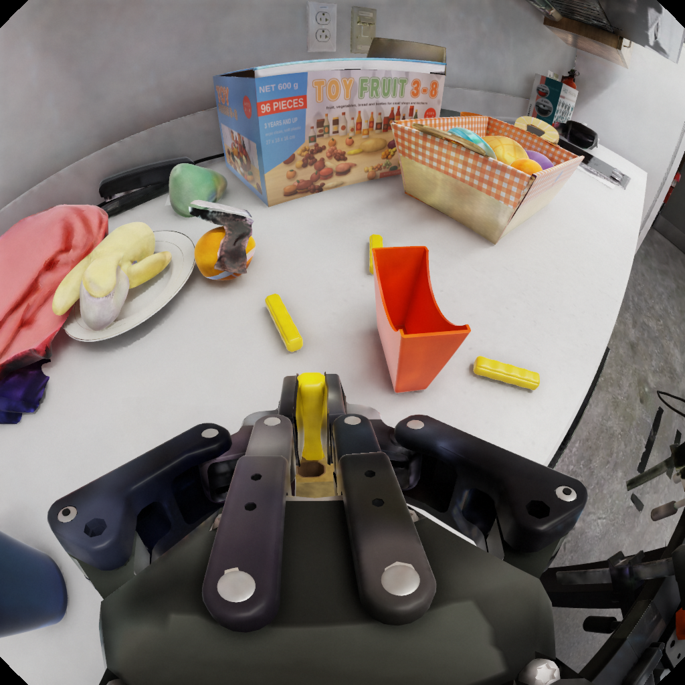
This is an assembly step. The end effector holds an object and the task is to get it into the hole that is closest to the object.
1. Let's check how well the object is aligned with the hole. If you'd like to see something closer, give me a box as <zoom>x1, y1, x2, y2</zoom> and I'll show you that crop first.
<zoom>260, 360, 400, 500</zoom>
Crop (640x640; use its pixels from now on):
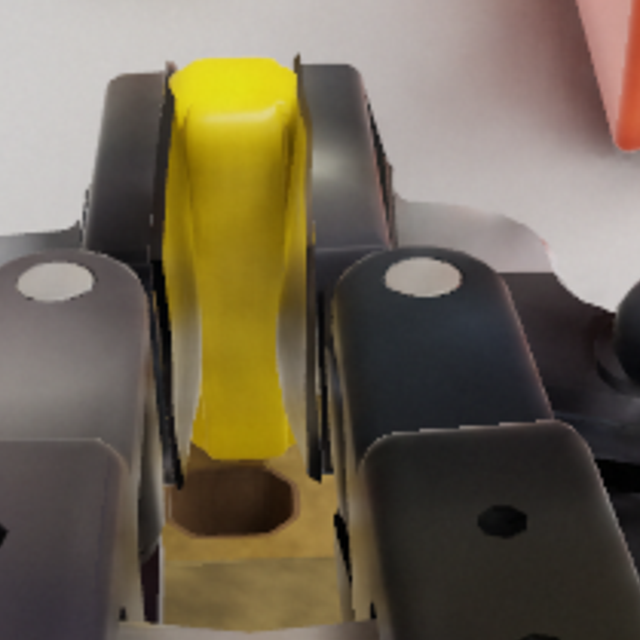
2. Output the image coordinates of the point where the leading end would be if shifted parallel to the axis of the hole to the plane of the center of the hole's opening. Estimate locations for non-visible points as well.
(246, 452)
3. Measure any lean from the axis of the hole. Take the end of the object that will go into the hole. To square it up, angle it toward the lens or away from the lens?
Toward the lens
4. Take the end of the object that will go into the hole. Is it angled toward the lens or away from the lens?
Away from the lens
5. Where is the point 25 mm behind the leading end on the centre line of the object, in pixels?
(240, 289)
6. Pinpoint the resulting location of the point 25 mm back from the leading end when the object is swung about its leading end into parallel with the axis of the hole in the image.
(242, 243)
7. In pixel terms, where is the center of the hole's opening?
(231, 501)
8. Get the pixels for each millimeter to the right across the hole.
9.1
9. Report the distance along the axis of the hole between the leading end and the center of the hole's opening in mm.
3.1 mm
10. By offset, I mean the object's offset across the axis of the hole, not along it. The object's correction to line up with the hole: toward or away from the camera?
Toward
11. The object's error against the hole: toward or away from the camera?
Away
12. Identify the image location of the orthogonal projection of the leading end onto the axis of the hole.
(230, 480)
